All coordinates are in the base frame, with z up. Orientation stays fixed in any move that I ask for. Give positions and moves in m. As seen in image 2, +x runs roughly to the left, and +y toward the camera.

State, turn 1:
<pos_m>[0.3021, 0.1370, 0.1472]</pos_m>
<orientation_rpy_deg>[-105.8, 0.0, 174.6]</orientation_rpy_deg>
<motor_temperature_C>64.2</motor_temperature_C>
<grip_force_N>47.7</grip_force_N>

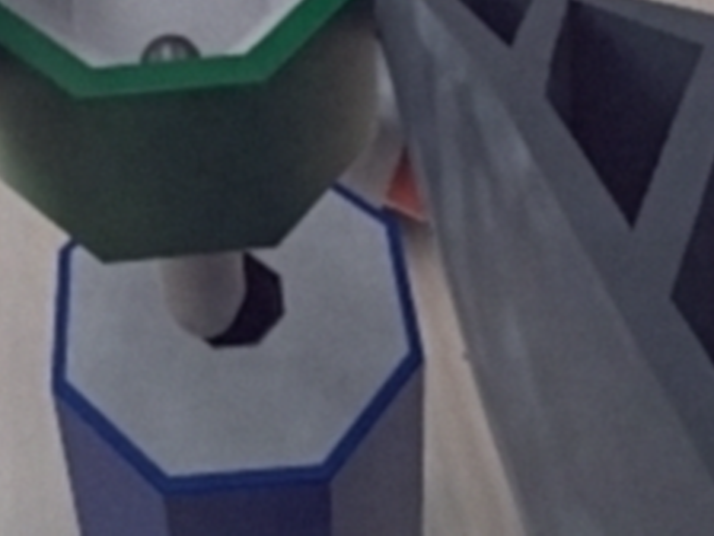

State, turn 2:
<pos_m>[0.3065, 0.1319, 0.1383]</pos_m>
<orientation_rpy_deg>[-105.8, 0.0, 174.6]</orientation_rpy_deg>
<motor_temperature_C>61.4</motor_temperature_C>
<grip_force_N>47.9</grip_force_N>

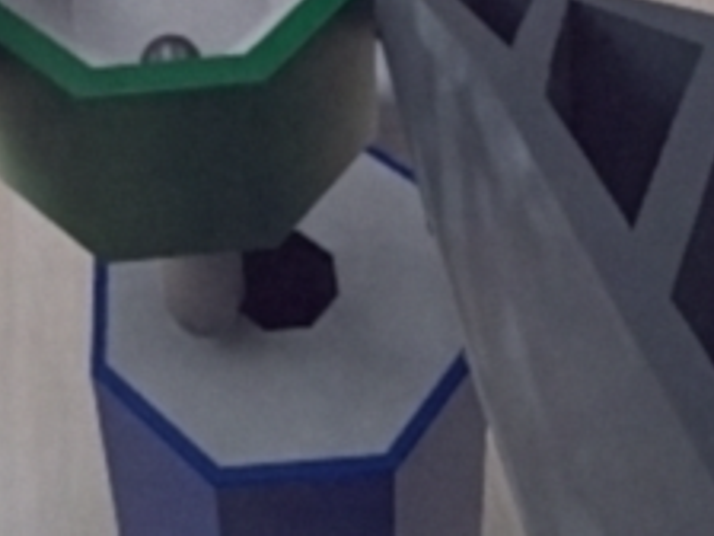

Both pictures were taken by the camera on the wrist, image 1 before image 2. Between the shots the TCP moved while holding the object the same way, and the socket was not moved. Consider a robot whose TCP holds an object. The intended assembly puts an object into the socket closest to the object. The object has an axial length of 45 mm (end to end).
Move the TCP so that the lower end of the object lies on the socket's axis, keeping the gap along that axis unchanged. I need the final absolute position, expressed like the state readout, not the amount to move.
[0.2988, 0.1292, 0.1383]
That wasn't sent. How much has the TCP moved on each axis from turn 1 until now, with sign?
[0.0044, -0.0051, -0.0089]
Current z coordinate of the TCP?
0.1383 m
